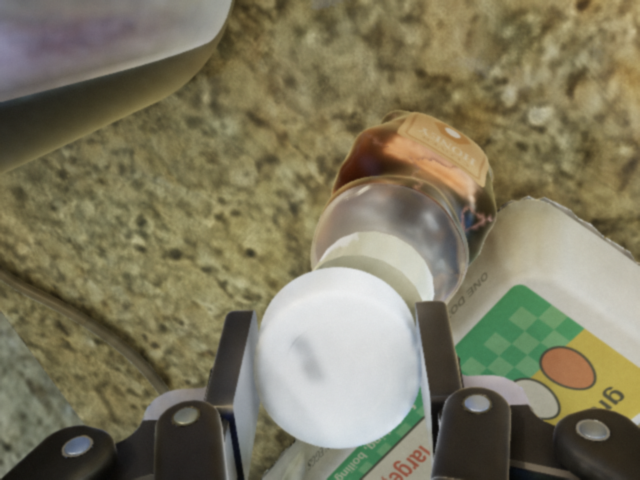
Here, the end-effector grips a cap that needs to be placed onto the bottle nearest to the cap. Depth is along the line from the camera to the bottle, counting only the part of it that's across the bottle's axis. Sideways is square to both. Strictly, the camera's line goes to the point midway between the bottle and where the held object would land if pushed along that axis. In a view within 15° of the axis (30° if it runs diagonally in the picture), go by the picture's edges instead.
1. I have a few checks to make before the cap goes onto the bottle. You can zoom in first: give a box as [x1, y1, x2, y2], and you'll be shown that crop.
[250, 200, 510, 460]
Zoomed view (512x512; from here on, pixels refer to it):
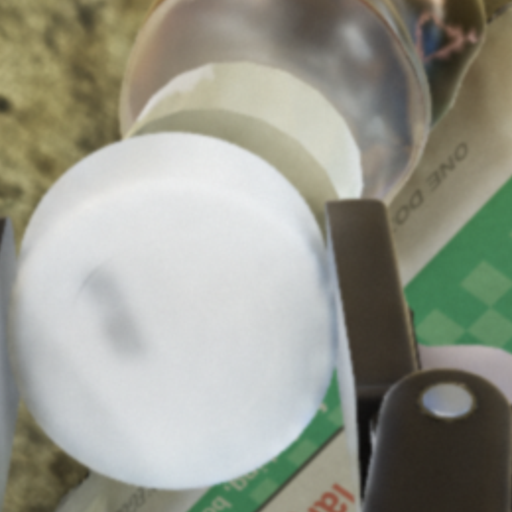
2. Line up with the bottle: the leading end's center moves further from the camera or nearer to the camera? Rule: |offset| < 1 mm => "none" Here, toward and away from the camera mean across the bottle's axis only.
Nearer
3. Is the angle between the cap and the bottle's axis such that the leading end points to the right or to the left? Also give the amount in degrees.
Left, 9°
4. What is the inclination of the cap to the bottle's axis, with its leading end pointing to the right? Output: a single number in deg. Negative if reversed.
-9
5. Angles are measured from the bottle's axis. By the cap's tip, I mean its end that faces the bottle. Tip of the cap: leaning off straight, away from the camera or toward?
Away
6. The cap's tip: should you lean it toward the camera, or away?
toward
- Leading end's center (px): (172, 283)
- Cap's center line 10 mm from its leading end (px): (172, 312)
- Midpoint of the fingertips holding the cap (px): (172, 270)
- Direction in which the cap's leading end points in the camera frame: [0.04, -0.20, 0.98]
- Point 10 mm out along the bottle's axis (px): (203, 260)
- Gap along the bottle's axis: 14 mm
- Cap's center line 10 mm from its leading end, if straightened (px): (152, 325)
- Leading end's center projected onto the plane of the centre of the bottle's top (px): (197, 231)
